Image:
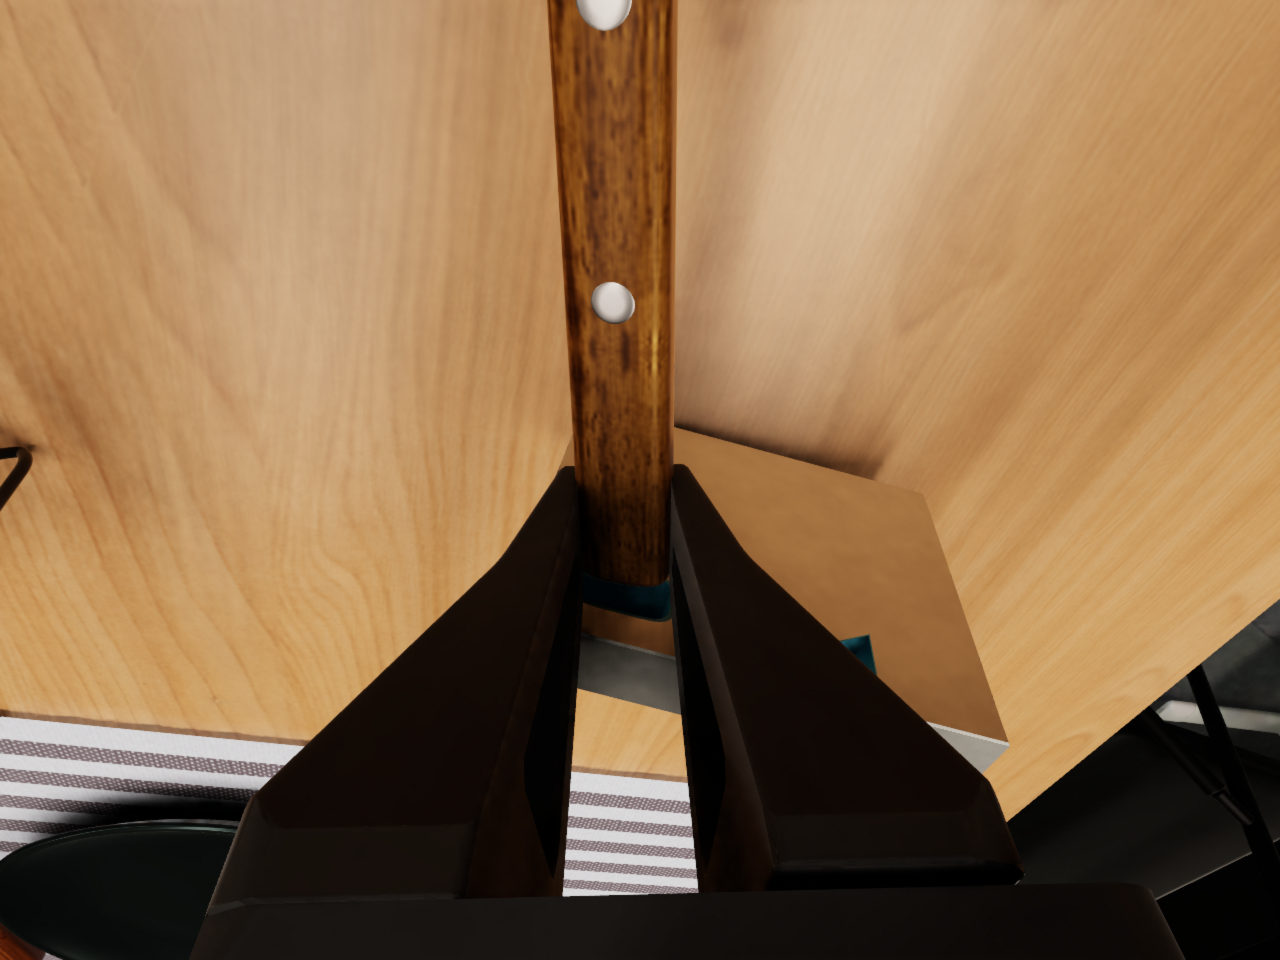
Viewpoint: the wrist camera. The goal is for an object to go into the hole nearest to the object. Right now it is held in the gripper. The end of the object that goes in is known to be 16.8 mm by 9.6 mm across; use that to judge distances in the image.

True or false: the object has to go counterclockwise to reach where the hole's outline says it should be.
True.
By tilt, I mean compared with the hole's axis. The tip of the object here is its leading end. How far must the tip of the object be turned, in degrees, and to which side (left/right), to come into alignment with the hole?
13 degrees, left
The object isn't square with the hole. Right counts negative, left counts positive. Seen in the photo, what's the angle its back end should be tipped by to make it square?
-13°
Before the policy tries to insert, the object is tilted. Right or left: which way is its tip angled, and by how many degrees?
Right, 13 degrees
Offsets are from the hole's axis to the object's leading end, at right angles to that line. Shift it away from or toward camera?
Toward
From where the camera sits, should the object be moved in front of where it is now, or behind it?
in front
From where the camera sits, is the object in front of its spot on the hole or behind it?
behind
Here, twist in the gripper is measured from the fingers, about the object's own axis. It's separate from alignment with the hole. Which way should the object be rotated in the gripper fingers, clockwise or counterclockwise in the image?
Counterclockwise
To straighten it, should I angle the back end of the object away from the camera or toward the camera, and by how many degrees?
Away from the camera, 3 degrees
